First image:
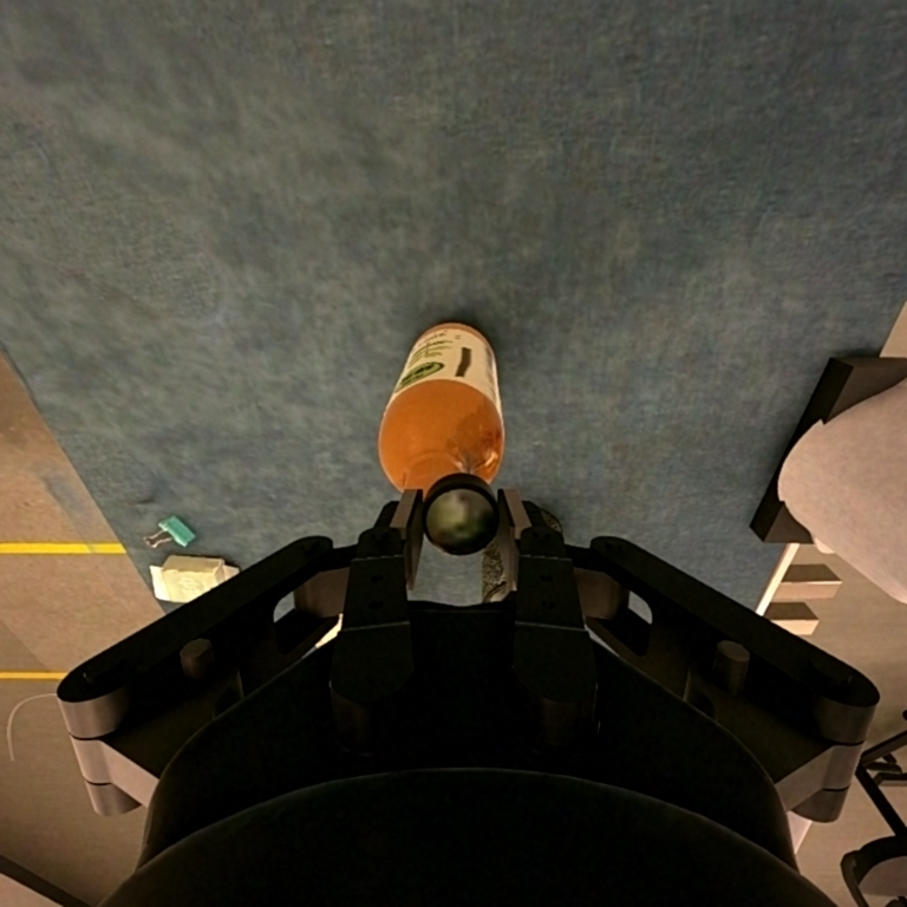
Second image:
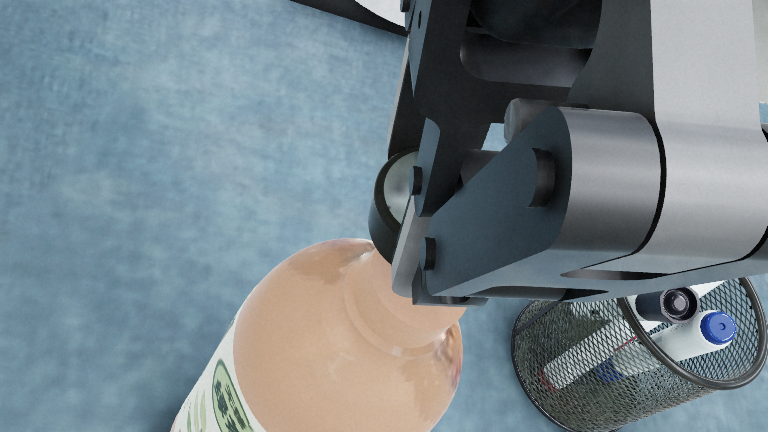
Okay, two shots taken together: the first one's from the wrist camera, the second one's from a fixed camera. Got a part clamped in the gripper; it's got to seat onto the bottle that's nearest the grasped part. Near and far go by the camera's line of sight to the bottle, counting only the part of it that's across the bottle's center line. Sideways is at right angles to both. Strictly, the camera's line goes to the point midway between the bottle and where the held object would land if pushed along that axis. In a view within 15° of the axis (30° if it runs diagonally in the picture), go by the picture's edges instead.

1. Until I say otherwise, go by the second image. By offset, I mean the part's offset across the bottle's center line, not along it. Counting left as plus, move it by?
-6.9 mm
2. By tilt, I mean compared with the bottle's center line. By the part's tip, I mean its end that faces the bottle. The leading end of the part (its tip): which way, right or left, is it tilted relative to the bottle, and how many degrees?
Right, 13°
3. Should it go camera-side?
Yes.
